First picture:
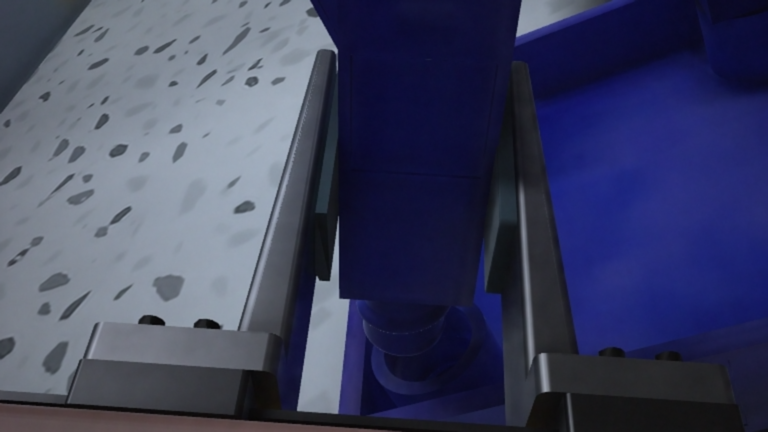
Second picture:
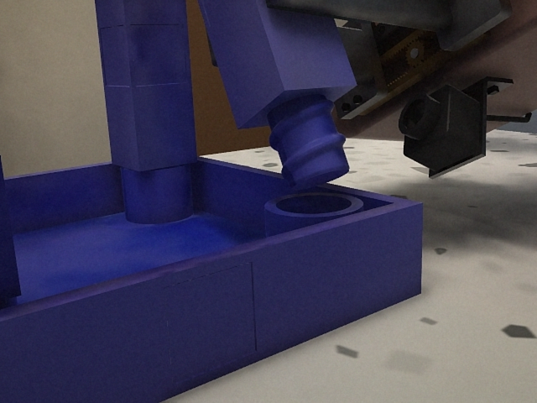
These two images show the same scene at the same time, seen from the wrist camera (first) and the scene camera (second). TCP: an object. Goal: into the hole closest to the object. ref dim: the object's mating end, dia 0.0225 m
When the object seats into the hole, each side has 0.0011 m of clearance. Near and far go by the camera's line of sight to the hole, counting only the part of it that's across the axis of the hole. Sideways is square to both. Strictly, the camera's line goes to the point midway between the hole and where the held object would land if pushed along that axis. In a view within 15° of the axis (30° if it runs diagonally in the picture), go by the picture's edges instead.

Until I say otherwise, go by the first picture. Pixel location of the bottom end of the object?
x=403, y=325
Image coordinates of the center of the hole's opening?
x=427, y=341
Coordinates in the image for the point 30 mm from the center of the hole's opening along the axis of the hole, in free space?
x=378, y=266
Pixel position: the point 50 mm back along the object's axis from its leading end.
x=414, y=175
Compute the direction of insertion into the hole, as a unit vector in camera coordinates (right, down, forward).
[0.42, 0.70, 0.58]
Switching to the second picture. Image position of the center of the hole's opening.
x=313, y=203
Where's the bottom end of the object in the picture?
x=320, y=180
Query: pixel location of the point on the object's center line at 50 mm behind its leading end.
x=274, y=40
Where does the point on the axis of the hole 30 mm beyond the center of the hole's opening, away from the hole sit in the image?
x=311, y=112
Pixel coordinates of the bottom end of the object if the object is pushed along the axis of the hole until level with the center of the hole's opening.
x=320, y=205
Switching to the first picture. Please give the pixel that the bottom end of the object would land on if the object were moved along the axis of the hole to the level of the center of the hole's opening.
x=416, y=345
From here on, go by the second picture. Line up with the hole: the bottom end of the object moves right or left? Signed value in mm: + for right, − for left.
-2
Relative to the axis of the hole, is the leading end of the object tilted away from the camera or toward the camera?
toward
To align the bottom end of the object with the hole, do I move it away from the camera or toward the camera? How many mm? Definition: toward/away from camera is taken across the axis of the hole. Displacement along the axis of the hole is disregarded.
away, 2 mm
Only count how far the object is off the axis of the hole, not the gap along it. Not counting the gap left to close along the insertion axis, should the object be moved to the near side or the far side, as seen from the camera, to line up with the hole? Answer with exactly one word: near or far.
far
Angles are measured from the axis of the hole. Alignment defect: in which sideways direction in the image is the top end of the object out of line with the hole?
Left
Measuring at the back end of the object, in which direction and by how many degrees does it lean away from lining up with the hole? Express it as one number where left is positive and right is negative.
+17°
